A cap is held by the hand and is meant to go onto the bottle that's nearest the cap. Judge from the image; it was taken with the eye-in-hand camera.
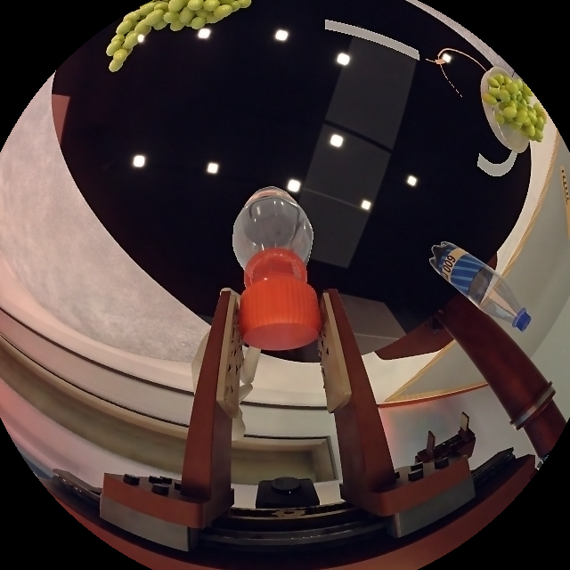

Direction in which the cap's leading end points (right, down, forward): [-0.07, -0.81, 0.58]
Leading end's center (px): (278, 301)
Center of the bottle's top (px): (277, 296)
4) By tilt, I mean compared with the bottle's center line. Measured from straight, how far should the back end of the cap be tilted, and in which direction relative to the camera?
25°, toward the camera
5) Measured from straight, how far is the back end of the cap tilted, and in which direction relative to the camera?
25°, away from the camera
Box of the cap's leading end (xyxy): [240, 277, 316, 318]
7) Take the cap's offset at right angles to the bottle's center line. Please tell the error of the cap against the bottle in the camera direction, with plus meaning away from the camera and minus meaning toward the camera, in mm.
-2.8 mm
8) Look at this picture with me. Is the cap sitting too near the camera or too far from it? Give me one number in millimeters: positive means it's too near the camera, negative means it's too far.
+2.8 mm
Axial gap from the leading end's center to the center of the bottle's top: 7.7 mm
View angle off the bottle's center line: 33°
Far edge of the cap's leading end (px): (280, 318)
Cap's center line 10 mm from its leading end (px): (279, 323)
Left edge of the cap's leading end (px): (240, 303)
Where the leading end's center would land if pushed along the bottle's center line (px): (277, 290)
